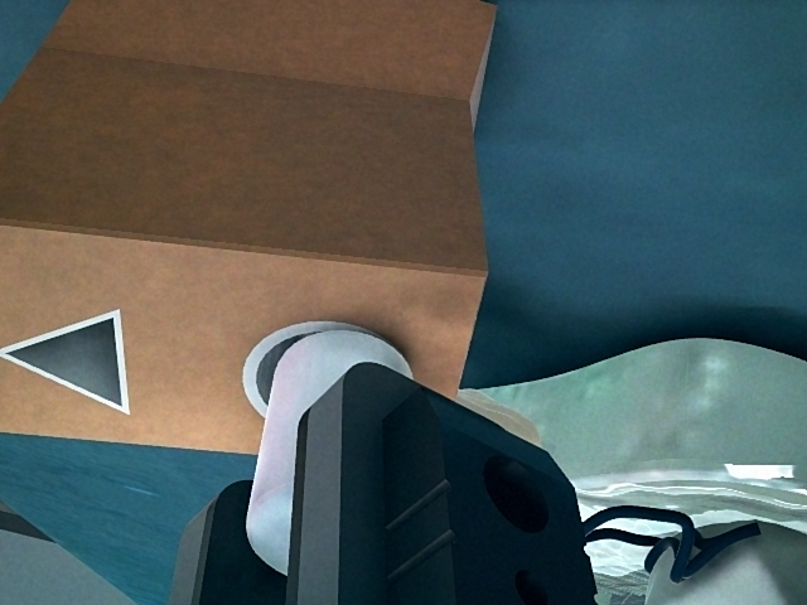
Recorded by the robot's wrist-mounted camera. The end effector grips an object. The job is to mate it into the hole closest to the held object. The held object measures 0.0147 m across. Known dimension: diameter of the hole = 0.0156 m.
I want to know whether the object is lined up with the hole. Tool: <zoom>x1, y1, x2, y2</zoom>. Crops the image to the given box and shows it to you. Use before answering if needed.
<zoom>170, 190, 460, 480</zoom>
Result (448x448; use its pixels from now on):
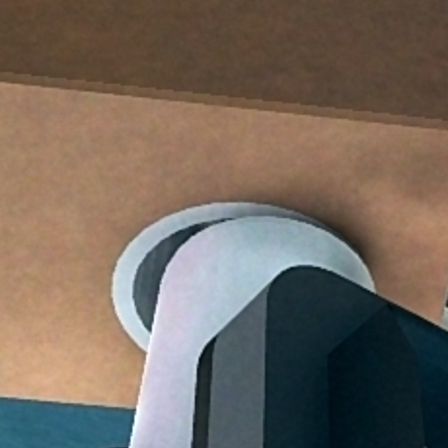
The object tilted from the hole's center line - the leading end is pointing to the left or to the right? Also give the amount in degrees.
Right, 1.5°
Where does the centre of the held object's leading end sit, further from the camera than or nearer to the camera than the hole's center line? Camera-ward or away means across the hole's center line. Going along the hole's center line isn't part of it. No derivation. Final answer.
Nearer
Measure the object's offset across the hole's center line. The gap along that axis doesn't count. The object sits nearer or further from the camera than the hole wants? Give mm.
Nearer, 2.2 mm.
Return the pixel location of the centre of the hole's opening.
[244, 299]
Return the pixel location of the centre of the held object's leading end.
[269, 286]
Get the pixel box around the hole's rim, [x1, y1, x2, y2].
[133, 218, 354, 373]
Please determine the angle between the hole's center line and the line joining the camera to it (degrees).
46.3°
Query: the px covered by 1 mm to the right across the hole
14.2
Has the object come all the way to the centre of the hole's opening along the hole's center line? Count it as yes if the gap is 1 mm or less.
Yes
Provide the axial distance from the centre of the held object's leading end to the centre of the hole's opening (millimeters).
0.7 mm
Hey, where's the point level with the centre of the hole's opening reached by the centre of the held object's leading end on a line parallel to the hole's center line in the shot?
[270, 279]
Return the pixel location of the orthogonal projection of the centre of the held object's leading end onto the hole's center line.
[243, 306]
